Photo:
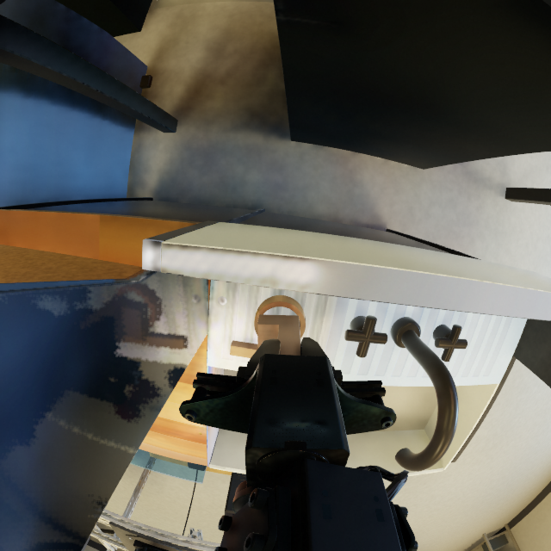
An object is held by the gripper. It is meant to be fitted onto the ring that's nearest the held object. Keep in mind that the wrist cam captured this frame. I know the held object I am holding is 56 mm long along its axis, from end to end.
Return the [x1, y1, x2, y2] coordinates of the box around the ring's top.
[254, 301, 305, 347]
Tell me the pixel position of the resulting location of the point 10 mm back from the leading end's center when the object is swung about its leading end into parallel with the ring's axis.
(278, 336)
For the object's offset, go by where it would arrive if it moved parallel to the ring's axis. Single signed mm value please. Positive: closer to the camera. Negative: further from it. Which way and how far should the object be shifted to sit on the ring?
3
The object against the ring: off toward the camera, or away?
away
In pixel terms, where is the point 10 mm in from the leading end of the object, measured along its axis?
(278, 337)
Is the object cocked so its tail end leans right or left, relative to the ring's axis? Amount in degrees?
Left, 0.1°
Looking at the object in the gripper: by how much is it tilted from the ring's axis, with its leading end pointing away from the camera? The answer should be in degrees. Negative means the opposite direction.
-4.9
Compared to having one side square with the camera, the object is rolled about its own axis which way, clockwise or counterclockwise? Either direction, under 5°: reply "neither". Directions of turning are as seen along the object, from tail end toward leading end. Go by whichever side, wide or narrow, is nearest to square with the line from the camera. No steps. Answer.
neither
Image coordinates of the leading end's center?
(278, 330)
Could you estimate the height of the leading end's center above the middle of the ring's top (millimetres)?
2 mm
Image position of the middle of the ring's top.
(279, 325)
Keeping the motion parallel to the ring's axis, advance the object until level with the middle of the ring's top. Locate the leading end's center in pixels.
(278, 329)
